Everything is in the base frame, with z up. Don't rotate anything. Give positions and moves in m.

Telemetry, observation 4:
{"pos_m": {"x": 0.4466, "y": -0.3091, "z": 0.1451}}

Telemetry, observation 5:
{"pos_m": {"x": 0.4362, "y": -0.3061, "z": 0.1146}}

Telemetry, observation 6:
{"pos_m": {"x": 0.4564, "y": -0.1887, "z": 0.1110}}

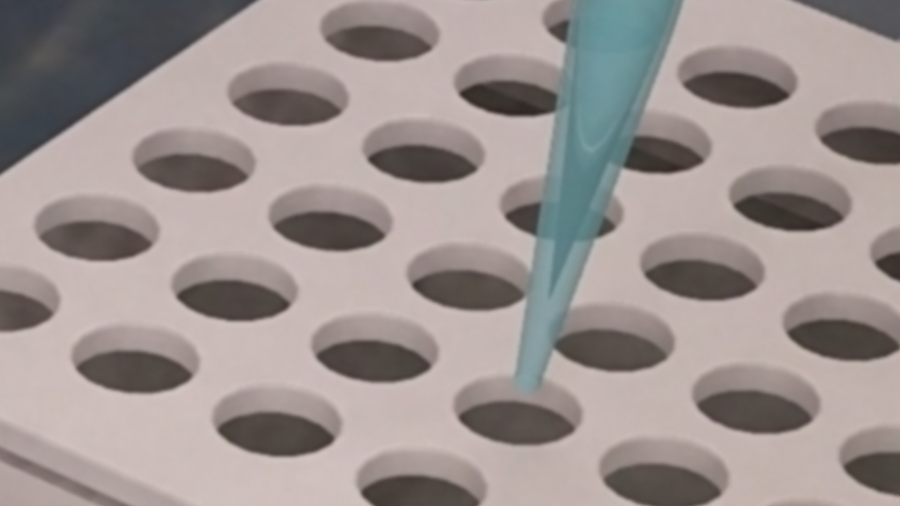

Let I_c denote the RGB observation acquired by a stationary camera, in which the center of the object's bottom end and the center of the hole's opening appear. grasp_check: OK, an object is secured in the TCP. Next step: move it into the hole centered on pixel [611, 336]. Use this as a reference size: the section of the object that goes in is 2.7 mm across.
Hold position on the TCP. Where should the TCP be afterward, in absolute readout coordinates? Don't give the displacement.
{"x": 0.4564, "y": -0.1887, "z": 0.1110}

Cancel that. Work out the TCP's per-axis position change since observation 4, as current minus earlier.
{"x": 0.0098, "y": 0.1204, "z": -0.0341}
